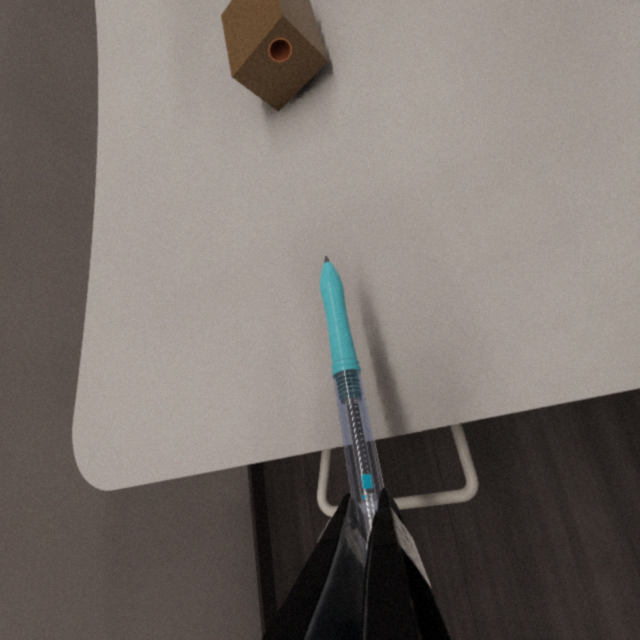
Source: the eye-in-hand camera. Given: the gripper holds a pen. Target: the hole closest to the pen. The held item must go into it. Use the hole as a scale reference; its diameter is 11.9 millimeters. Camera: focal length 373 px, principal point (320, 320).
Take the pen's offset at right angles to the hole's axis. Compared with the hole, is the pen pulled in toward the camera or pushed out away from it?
Pulled in
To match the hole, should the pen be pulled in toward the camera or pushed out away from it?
Pushed out
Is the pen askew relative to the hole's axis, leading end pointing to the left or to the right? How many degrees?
right, 2.6°
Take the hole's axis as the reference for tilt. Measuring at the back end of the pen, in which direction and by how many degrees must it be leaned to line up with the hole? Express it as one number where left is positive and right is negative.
-2.6°
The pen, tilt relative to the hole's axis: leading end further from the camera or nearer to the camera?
further
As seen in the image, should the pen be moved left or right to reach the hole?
Right
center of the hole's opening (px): (280, 50)
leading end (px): (325, 255)
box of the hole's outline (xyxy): [269, 39, 290, 60]
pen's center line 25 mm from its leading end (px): (334, 304)
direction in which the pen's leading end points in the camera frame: [-0.13, -0.86, 0.49]
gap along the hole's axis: 141 mm
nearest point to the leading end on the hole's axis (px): (331, 264)
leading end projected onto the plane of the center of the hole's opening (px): (273, 34)
